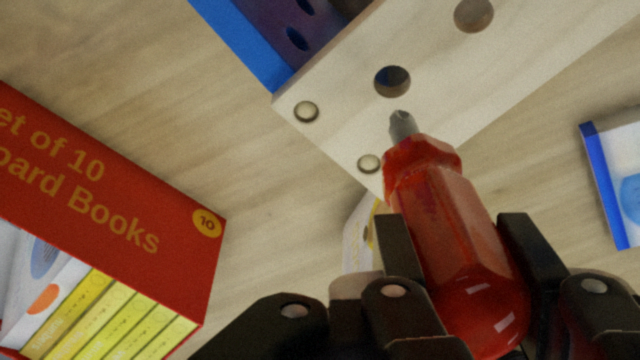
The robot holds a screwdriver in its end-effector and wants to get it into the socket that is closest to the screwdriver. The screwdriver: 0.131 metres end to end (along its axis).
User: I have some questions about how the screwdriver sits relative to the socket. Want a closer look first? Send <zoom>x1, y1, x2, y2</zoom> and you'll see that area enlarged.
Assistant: <zoom>320, 30, 470, 180</zoom>
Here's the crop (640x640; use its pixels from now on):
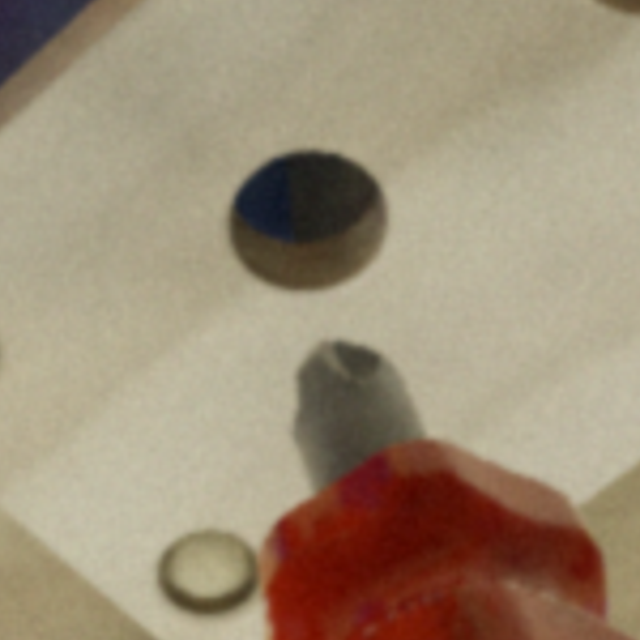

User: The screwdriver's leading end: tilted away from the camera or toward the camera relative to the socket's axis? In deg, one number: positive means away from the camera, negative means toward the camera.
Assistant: +11.8

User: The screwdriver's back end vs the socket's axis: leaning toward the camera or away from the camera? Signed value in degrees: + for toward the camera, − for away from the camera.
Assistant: +11.8

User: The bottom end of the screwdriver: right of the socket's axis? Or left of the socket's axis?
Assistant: Right

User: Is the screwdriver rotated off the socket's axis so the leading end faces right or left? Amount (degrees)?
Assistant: 5.2 deg left

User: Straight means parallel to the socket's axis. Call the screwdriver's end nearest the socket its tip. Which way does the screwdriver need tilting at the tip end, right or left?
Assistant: Right

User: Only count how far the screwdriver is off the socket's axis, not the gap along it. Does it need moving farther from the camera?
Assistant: No.

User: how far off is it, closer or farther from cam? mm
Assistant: farther, 1.9 mm

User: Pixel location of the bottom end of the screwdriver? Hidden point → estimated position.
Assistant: [330, 360]

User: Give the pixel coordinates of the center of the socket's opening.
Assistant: [308, 222]

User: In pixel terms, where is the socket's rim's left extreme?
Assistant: [230, 231]

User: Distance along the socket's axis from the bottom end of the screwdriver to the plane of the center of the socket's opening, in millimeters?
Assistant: 21.5 mm

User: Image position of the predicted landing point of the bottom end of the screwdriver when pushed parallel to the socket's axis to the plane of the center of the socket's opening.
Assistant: [318, 240]

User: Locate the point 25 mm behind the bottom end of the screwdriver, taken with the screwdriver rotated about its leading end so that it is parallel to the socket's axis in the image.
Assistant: [346, 520]
